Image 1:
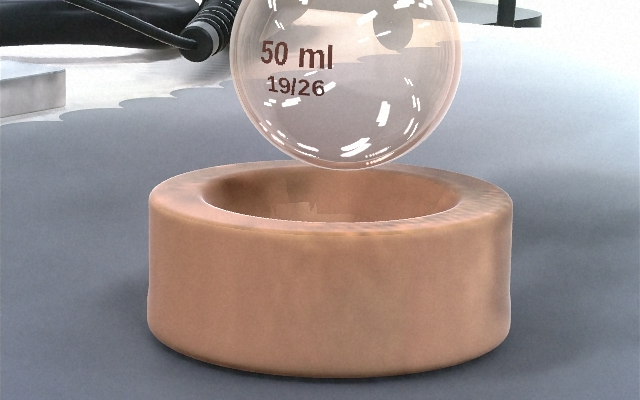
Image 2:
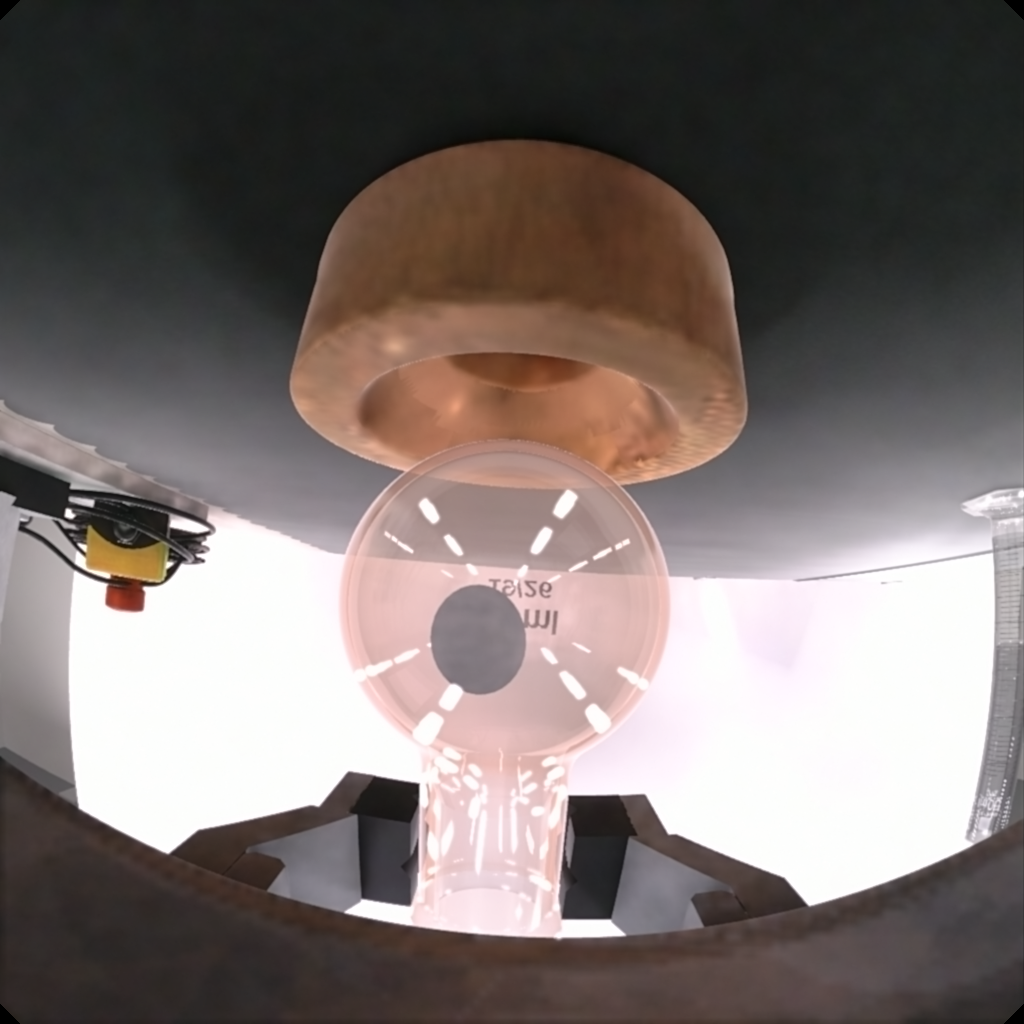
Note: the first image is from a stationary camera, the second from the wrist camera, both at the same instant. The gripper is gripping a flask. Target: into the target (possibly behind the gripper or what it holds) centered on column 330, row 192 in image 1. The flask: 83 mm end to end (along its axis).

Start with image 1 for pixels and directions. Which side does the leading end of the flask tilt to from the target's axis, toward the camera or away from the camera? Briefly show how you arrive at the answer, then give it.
Leading end at (345, 167)
30 mm back along its center line: (346, 32)
If it were straight, that would be at (347, 31)
The difference has a component of 0.5 px toward the camera
At about 0.56 px/mm, that's 0.5 / 0.56 = 0.9 mm
Its rear end leans asin(0.9 / 30) = 2° that way, so its leading end points away from the camera
So: Away
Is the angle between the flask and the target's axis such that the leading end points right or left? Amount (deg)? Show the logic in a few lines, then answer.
Leading end at (345, 167)
30 mm back along its center line: (346, 32)
If it were straight, that would be at (347, 31)
The difference has a component of 1.4 px left
At about 4.62 px/mm, that's 1.4 / 4.62 = 0.3 mm
Its rear end leans asin(0.3 / 30) = 1° that way, so its leading end points right
So: Right, 1 degree
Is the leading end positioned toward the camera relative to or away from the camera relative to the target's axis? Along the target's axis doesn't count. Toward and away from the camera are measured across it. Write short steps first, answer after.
Image 1: leading end at (345, 167), target at (330, 192)
Image 2: leading end at (513, 447), target at (516, 434)
Let g be the gap along the axis, d the offset away from image 1's camera, and s the offset to the right in image 1
s ≈ 3.0 mm
In image 1 it looks 5.5 mm out along the axis: 0.98 g + 0.21 d = 5.5
In image 2 it looks -0.3 mm across the axis (right is positive): -0.53 d + 0.85 s = -0.3
Solving: g = 4.5 mm, d = 5.4 mm
So: Away
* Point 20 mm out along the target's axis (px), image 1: (332, 101)
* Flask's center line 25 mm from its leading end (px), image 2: (504, 604)
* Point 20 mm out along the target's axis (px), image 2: (509, 547)
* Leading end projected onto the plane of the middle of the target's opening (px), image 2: (515, 421)
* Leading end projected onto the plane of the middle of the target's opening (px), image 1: (344, 187)
